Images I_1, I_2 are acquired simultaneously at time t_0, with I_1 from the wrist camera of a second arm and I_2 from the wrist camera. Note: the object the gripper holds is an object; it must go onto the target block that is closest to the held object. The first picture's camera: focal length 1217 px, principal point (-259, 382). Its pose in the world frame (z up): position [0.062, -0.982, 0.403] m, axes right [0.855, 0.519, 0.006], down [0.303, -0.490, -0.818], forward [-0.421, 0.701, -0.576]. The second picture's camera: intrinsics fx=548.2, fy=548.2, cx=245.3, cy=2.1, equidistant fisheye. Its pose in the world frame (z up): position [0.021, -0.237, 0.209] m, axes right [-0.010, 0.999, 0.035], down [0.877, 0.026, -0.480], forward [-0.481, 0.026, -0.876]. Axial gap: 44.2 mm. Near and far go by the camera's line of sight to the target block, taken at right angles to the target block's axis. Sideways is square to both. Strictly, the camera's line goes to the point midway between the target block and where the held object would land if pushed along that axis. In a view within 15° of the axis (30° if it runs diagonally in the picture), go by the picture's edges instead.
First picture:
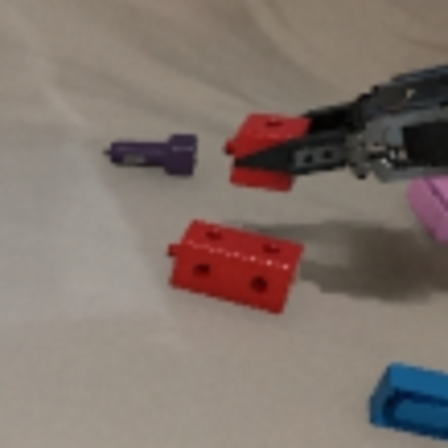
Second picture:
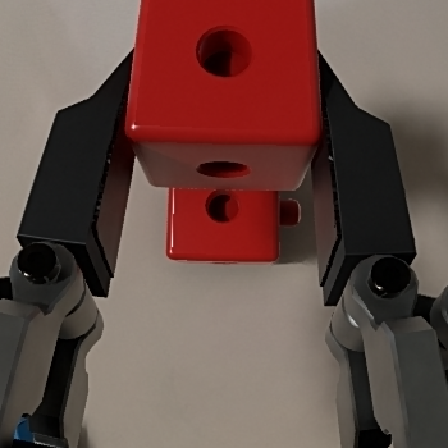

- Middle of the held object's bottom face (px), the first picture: (265, 178)
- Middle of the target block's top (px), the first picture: (242, 241)
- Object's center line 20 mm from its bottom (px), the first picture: (270, 148)
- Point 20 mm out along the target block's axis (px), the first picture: (250, 213)
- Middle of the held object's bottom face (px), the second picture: (225, 122)
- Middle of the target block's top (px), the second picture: (225, 151)
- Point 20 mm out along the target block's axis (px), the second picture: (225, 135)
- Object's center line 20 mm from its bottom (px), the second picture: (225, 86)
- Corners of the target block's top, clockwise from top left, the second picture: (178, 51), (277, 53), (278, 259), (167, 257)
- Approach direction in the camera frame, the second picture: [-0.04, 0.48, 0.88]
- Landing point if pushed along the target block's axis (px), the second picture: (225, 160)
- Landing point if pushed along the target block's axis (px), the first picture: (247, 242)
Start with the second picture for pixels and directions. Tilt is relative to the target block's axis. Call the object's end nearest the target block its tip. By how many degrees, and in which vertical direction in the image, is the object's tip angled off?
6° down
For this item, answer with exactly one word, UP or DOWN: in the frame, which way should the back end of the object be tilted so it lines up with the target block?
DOWN
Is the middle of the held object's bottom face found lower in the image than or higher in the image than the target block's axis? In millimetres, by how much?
3 mm lower
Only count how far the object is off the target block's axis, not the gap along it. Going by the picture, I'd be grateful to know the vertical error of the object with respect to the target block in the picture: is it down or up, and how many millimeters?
Down, 3 mm
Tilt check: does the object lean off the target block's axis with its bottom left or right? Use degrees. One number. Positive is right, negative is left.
0
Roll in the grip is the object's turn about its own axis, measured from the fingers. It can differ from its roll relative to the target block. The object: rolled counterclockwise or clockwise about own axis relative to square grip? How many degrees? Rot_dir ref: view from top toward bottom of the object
1° counterclockwise
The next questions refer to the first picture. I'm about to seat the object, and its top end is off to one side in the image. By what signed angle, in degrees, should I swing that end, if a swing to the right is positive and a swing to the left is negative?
6°
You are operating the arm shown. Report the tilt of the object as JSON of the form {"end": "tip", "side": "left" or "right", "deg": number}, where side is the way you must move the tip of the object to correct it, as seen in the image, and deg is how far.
{"end": "tip", "side": "left", "deg": 6}
